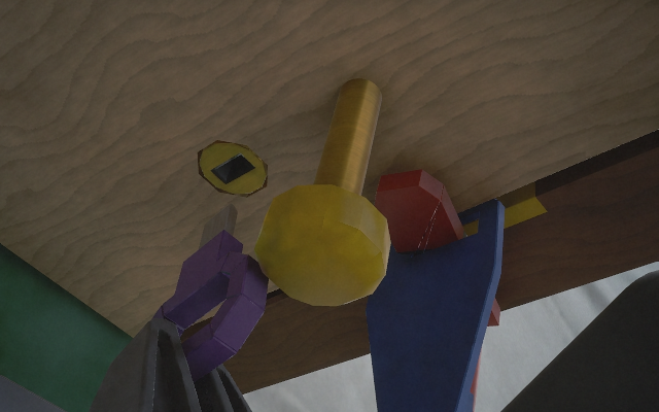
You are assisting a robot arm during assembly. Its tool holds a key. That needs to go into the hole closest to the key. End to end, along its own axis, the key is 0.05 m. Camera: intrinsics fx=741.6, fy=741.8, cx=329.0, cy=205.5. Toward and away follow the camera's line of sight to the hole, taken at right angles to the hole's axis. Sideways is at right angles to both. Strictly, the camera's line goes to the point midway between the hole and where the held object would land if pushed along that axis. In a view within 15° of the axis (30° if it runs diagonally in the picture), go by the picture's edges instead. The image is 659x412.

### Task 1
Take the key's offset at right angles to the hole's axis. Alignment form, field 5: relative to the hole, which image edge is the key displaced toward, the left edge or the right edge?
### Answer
Right edge
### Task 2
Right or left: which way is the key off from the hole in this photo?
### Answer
It's off to the right.
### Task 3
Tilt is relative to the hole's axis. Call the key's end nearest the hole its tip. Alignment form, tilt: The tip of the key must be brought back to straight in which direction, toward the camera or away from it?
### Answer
The tip must be brought back 12.5° toward the camera.
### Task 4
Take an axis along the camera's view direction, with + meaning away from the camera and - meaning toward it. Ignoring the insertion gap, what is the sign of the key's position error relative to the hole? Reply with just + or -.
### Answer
-
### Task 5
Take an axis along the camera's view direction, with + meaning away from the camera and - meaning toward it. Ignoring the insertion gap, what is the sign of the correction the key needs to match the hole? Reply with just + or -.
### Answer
+
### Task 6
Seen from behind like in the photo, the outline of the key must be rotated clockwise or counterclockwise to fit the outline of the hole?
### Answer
clockwise
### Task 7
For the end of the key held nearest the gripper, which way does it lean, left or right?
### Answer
right
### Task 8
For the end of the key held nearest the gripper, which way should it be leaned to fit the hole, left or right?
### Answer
left
